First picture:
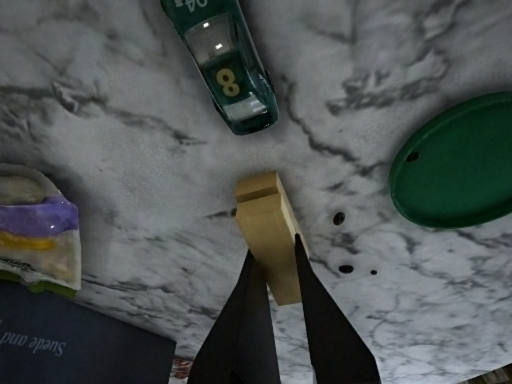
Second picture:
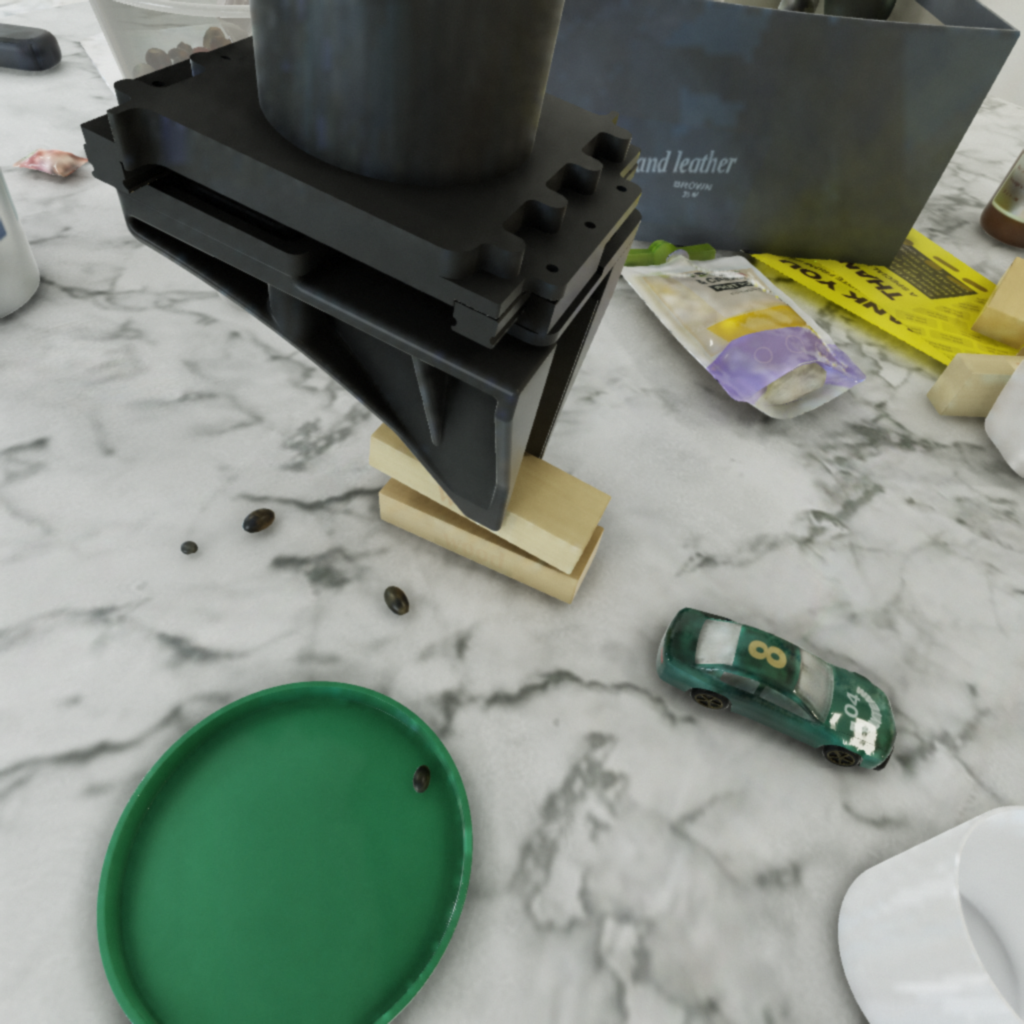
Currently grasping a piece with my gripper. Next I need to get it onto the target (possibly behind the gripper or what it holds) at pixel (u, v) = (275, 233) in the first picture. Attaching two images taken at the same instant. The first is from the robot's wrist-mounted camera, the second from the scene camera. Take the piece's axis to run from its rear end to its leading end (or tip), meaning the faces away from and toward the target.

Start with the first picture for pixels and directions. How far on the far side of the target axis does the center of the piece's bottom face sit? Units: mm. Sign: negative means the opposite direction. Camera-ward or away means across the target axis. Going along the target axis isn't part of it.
+2.0

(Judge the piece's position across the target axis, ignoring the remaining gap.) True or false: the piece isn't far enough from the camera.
False

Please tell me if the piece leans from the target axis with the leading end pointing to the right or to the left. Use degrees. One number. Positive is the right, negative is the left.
+1.3

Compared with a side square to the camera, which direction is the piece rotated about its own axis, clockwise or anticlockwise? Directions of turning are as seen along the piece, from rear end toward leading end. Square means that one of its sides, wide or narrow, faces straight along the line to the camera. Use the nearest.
anticlockwise

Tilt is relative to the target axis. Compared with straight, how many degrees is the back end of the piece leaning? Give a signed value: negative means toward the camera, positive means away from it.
-8.1°

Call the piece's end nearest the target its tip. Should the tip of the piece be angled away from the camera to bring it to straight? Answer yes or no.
no

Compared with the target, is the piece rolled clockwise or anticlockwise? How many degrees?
clockwise, 0.4°
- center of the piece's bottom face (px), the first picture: [279, 245]
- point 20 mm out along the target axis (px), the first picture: [276, 260]
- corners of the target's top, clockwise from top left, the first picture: [233, 196], [277, 184], [310, 263], [275, 269]
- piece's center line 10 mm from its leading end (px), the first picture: [279, 257]
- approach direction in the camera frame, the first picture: [0.04, -0.65, 0.76]
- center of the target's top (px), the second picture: [491, 509]
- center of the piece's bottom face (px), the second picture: [484, 493]
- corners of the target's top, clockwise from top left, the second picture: [415, 446], [606, 527], [578, 582], [376, 492]
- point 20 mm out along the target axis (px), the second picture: [495, 469]
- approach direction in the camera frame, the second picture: [-0.10, 0.64, 0.76]
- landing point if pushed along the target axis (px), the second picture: [483, 509]
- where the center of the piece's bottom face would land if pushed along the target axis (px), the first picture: [279, 235]

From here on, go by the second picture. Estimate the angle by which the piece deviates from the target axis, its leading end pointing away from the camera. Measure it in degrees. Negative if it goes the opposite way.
+4.2

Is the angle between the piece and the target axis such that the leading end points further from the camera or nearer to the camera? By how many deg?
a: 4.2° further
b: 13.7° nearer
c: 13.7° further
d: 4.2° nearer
a
